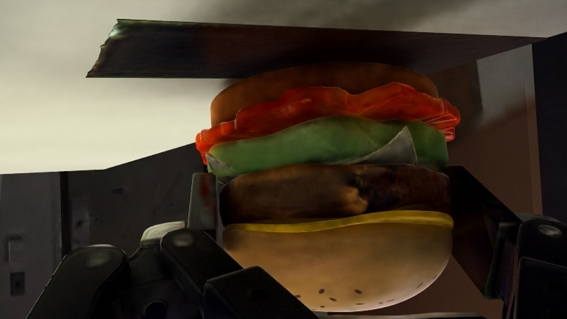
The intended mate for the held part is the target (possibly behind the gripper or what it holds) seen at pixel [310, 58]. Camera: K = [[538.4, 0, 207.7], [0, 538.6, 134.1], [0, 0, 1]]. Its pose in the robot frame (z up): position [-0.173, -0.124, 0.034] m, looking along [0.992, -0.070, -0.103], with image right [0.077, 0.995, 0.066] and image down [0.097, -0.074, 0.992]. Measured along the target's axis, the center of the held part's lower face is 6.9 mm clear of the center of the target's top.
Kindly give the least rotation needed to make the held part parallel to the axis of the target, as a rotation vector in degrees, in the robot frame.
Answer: [-1, 8, 0]

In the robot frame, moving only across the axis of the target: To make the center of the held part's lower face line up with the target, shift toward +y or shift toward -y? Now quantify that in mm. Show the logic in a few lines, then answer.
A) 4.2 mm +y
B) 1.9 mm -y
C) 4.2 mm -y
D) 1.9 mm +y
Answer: Move to the right ≈ -0.6 mm, along [-0.13, 0.99, 0.00]
Move further from the camera ≈ -27.6 mm, along [0.99, 0.13, 0.00]
y: -0.6 × 0.99 + -27.6 × 0.13 = -4.2 mm
Answer: C

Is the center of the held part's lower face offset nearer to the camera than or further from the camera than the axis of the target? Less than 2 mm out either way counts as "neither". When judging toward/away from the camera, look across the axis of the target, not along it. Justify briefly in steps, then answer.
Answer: Leading end at [316, 99], target at [310, 58]
Gap along the axis ≈ 6.9 mm
Pushed straight on, it lands at [314, 77]
Its miss has a component of 19.3 px further from the camera
Scale that way ≈ 0.7 px/mm
Offset = 19.3 / 0.7 = 27.6 mm
Answer: further

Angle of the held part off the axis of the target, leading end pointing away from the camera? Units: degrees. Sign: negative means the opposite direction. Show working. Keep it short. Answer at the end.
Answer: Leading end at [316, 99]
50 mm back along its center line: [331, 259]
If it were straight, that would be at [330, 258]
The difference has a component of 3.3 px nearer to the camera
At about 0.46 px/mm, that's 3.3 / 0.46 = 7.2 mm
Its rear end leans asin(7.2 / 50) = 8° that way, so its leading end points further from the camera
Answer: 8

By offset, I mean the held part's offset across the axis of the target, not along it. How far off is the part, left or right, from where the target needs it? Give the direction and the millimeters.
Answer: 0.6 mm right

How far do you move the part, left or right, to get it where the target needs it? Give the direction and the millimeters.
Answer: 0.6 mm left

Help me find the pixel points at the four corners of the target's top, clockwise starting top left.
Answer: [116, 19], [550, 38], [414, 80], [85, 77]

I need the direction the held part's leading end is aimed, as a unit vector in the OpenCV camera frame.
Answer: [-0.04, -0.97, 0.24]
